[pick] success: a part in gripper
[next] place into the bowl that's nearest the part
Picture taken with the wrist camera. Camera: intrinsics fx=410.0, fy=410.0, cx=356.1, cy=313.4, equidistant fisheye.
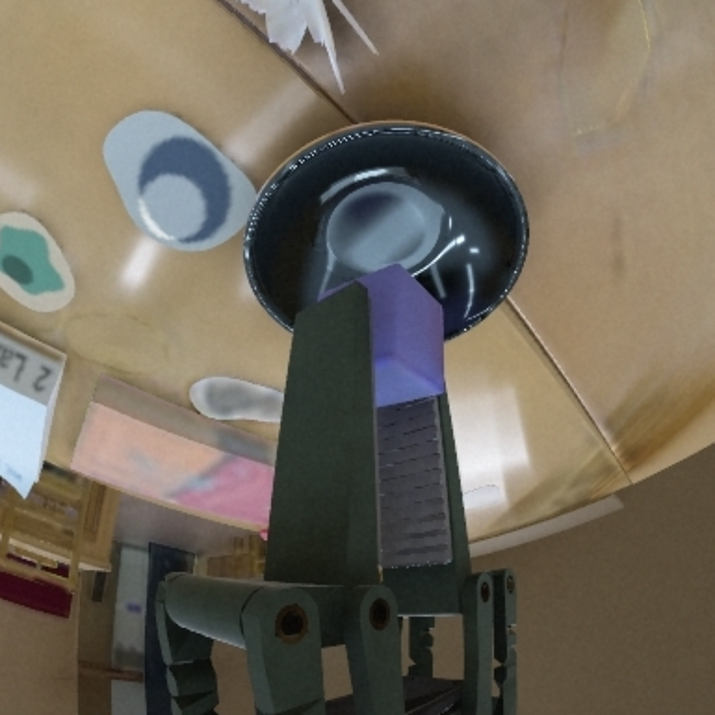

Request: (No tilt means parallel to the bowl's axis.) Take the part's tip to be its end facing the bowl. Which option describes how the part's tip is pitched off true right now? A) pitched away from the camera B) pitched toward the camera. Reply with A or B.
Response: B

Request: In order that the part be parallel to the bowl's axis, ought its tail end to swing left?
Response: No

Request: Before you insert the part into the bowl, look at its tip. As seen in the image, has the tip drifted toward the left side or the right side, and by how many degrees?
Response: The right side, 10 degrees

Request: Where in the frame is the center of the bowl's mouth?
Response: [391, 267]

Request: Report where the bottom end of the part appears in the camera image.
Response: [382, 300]

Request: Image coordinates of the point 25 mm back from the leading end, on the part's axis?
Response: [378, 373]

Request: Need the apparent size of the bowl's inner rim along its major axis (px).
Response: 271 px

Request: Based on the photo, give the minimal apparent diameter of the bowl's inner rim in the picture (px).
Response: 216 px

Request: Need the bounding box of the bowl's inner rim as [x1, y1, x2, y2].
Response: [252, 136, 521, 353]

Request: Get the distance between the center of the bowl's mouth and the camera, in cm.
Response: 13.9 cm

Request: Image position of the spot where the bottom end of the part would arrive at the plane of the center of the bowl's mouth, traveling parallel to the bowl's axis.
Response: [378, 270]

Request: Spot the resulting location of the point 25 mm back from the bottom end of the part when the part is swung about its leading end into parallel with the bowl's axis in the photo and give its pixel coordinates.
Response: [391, 364]
